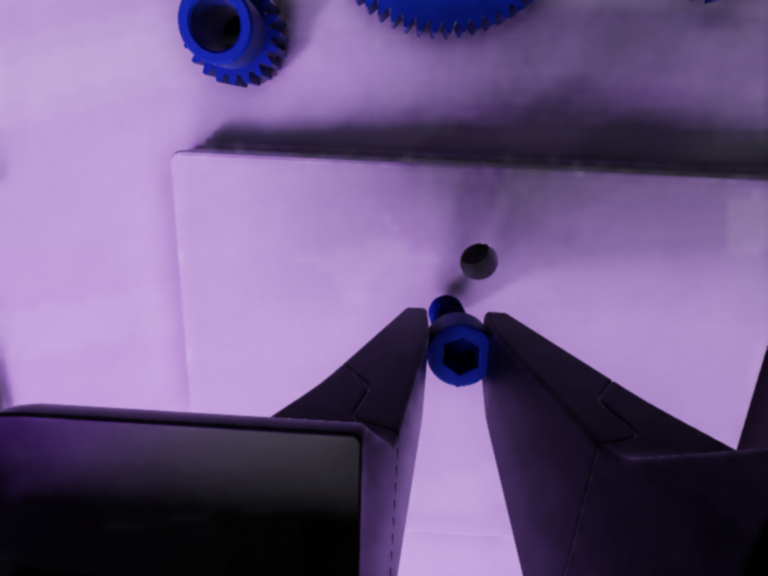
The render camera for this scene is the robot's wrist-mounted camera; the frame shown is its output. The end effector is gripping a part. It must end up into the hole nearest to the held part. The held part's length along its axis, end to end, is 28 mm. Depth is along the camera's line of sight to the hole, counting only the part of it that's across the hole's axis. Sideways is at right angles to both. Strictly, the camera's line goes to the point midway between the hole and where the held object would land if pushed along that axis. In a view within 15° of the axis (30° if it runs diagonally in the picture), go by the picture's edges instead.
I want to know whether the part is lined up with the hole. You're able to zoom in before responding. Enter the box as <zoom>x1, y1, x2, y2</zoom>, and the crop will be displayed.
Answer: <zoom>350, 220, 540, 410</zoom>
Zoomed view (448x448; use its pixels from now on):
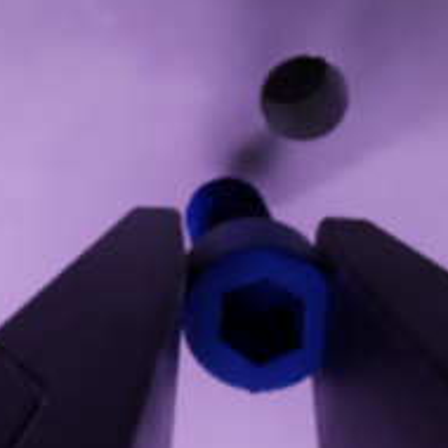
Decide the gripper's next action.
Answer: Tilt the part's rear end 3.1° to the far side, pivoting on its leading end. Shift the part 12 mm right and 7 mm to the near side. Then slide it straight in.
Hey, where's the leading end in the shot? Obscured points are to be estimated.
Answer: (225, 214)
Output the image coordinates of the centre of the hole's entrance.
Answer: (304, 98)
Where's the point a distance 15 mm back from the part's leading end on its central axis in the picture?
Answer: (236, 264)
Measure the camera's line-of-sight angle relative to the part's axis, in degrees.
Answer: 18.0°
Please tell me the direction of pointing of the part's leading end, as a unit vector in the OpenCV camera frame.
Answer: [0.05, -0.26, 0.96]
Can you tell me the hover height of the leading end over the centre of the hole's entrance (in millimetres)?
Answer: 5 mm
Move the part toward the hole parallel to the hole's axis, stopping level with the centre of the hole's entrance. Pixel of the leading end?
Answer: (221, 197)
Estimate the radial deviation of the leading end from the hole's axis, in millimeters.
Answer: 14 mm
